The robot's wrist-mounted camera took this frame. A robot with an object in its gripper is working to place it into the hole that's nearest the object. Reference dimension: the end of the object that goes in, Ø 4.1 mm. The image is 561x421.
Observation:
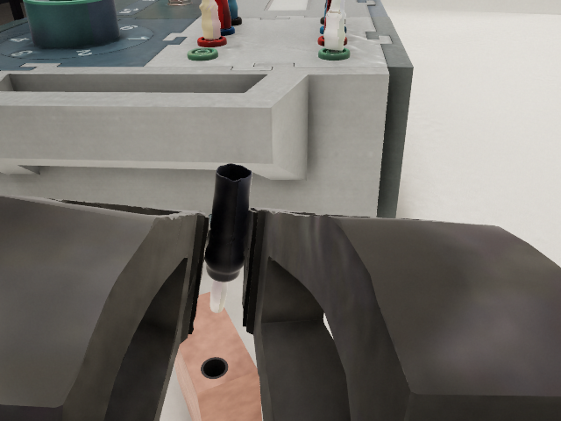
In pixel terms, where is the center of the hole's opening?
(214, 367)
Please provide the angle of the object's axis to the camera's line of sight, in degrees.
39°
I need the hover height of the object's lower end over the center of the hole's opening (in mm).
21 mm
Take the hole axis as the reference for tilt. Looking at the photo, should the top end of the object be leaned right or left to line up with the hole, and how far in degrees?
Left, 8°
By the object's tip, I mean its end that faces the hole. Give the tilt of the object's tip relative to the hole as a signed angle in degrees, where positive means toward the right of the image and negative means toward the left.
-8°
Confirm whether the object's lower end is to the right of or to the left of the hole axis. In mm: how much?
right, 3 mm
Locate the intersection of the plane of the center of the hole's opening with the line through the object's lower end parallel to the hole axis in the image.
(223, 366)
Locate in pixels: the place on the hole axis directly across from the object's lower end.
(206, 310)
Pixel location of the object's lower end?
(216, 309)
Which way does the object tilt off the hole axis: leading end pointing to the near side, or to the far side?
far side
